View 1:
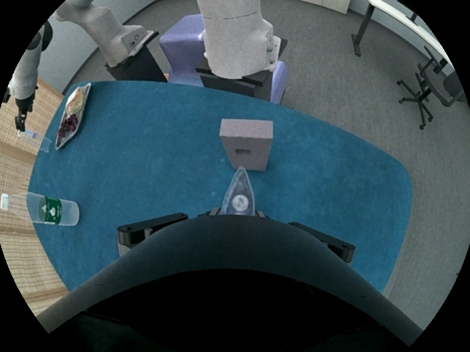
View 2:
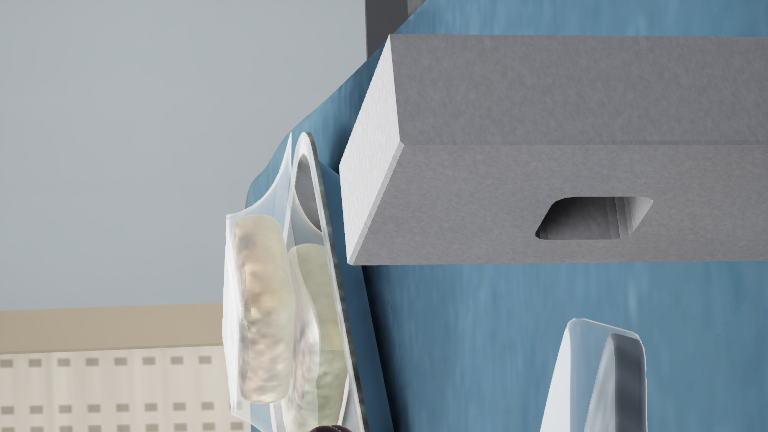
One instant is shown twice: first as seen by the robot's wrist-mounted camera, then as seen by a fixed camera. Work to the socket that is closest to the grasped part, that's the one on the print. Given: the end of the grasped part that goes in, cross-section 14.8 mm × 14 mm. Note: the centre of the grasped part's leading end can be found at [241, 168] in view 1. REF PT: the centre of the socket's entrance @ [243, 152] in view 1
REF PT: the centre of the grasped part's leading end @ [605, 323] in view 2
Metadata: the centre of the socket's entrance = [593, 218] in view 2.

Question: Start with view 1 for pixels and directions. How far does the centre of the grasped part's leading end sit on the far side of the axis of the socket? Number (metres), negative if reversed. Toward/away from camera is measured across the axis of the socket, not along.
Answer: 0.000

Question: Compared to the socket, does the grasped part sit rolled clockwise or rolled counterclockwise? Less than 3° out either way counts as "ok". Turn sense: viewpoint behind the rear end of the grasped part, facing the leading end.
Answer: Clockwise

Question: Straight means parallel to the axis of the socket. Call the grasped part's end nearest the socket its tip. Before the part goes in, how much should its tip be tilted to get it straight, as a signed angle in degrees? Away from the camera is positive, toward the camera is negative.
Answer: -14.8°
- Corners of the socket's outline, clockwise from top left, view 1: [234, 148], [250, 149], [251, 155], [235, 154]
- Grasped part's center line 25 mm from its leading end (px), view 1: [239, 187]
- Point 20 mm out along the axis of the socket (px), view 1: [241, 167]
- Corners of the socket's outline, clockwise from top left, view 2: [556, 196], [657, 196], [628, 239], [530, 240]
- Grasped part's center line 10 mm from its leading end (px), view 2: [598, 374]
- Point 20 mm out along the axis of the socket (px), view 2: [606, 321]
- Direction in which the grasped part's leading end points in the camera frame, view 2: [0.16, -0.87, 0.46]
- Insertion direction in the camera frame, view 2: [-0.08, -0.92, 0.39]
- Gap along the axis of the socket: 0.020 m
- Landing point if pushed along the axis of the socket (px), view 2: [591, 218]
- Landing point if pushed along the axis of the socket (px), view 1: [242, 152]
